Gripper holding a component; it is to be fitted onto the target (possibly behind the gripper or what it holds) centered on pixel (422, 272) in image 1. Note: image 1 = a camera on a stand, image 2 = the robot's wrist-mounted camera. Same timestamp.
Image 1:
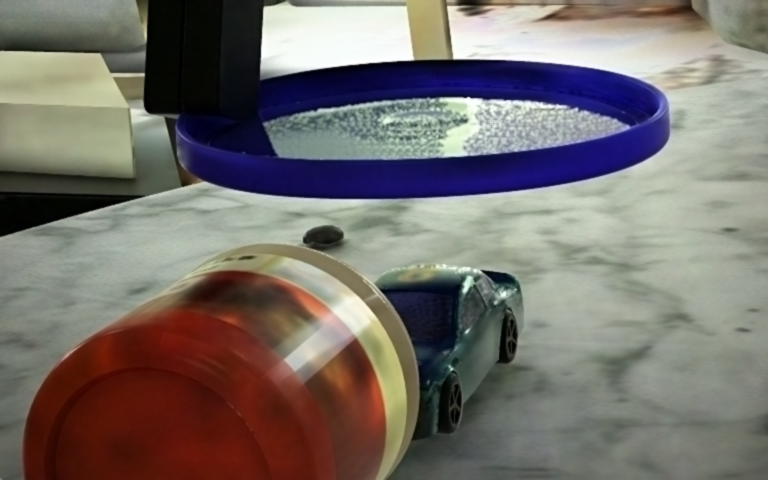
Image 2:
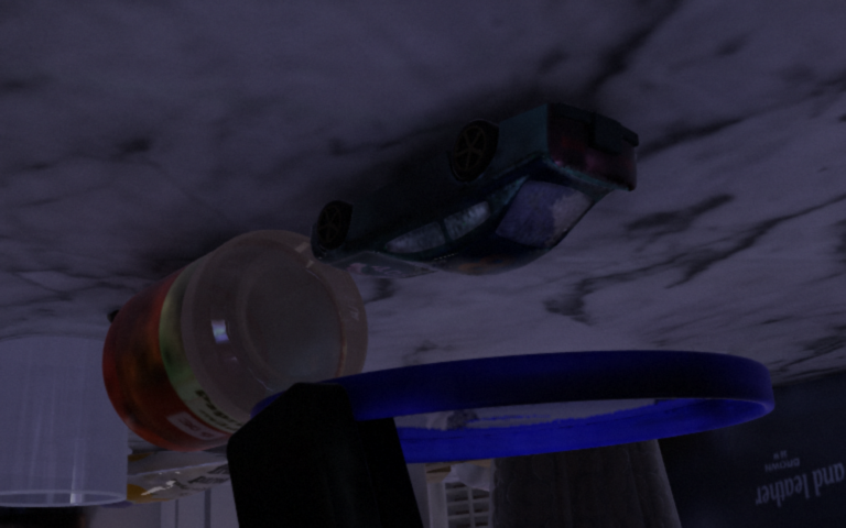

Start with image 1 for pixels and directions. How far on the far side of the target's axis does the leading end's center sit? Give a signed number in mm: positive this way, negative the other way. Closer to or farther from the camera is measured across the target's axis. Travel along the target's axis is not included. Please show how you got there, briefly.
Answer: Image 1: leading end at x=423, y=144, target at x=422, y=272
Image 2: leading end at x=504, y=396, target at x=487, y=264
Let g be the gap along the axis, d the offset away from image 1's camera, and s the offset to the right in image 1
s ≈ 1.4 mm
In image 1 it looks 22.8 mm out along the axis: 0.97 g + 0.26 d = 22.8
In image 2 it looks 23.2 mm out along the axis: 0.95 g - 0.27 d + 0.15 s = 23.2
Solving: g = 23.8 mm, d = -1.3 mm
Final answer: -1.3

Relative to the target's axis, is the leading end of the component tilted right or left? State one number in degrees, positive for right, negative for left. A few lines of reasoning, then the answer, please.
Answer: Leading end at x=423, y=144
10 mm back along its center line: x=420, y=89
If it were straight, that would be at x=419, y=89
The difference has a component of 0.9 px right
At about 5.64 px/mm, that's 0.9 / 5.64 = 0.2 mm
Its rear end leans asin(0.2 / 10) = 1° that way, so its leading end points left
Final answer: -1

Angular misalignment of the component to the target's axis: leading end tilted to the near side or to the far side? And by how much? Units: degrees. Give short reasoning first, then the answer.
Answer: Leading end at x=423, y=144
10 mm back along its center line: x=420, y=89
If it were straight, that would be at x=419, y=89
The difference has a component of 0.2 px to the near side
At about 0.99 px/mm, that's 0.2 / 0.99 = 0.2 mm
Its rear end leans asin(0.2 / 10) = 1° that way, so its leading end points to the far side
Final answer: Far side, 1°
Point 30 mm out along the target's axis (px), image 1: x=413, y=110
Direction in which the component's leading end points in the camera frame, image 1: [0.05, 0.96, 0.27]
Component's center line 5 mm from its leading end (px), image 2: x=507, y=424
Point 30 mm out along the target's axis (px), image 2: x=503, y=430
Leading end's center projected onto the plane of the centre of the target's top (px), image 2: x=492, y=266
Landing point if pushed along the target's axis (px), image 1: x=430, y=273

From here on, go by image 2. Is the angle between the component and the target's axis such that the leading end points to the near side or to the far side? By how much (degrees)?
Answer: Near side, 2°
